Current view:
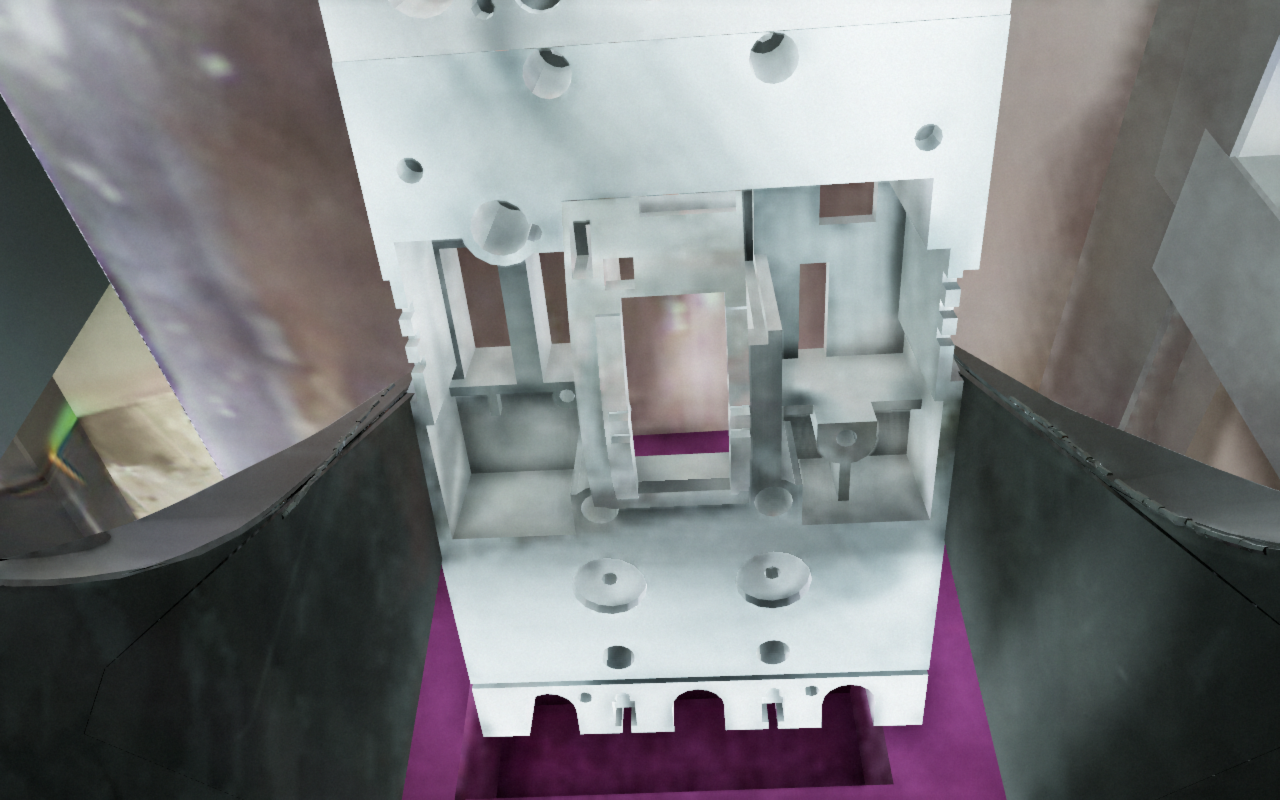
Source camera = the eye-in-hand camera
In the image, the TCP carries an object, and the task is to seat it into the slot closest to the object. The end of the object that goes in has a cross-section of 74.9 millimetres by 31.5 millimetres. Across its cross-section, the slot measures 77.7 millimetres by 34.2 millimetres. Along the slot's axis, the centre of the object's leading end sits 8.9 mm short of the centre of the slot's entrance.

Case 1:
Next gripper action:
Swing the object's back end 13 degrees nearer to the camera, pivoting on its leading end. Shift the object 6 mm to the left and 3 mm nearer to the camera. Then guide it straight in.

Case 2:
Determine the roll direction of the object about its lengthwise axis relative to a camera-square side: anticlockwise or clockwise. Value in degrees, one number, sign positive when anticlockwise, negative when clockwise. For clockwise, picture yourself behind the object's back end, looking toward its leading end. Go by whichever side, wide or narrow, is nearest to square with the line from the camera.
-1
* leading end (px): [697, 662]
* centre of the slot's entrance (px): [669, 702]
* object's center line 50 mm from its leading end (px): [684, 439]
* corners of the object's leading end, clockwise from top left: [508, 609], [887, 595], [922, 724], [483, 736]
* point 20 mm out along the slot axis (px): [662, 647]
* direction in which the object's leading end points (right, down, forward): [0.07, 0.84, 0.53]
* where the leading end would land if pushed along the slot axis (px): [699, 685]
